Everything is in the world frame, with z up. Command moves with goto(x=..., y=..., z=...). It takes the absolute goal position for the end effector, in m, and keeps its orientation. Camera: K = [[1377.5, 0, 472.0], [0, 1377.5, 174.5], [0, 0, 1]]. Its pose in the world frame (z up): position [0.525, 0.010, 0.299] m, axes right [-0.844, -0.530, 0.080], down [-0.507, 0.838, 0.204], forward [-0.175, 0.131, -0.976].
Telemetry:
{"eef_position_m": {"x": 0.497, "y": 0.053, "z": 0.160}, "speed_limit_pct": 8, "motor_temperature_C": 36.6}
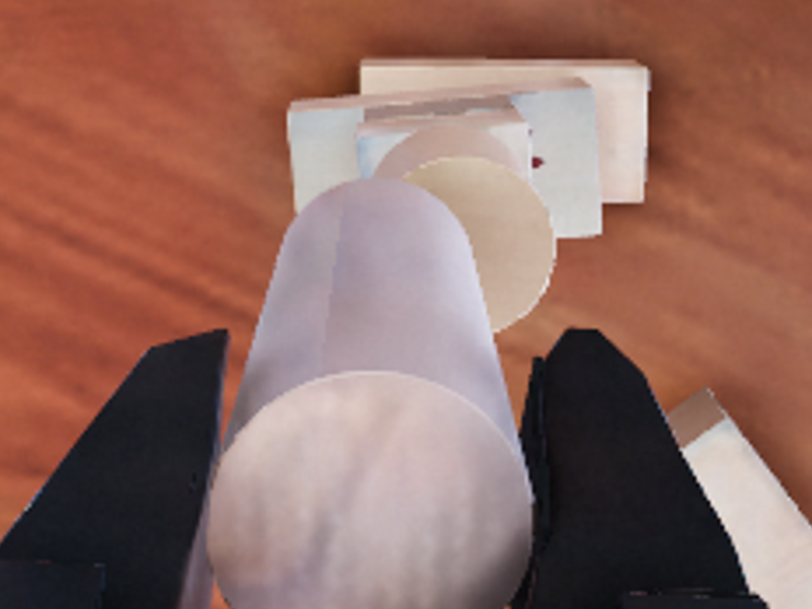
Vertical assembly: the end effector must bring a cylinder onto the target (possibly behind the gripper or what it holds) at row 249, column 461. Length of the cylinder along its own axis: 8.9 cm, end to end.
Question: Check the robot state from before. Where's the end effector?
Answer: {"x": 0.497, "y": 0.053, "z": 0.160}

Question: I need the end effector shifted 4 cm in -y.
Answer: goto(x=0.497, y=0.013, z=0.160)

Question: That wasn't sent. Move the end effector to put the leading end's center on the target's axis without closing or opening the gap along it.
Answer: goto(x=0.487, y=0.044, z=0.160)
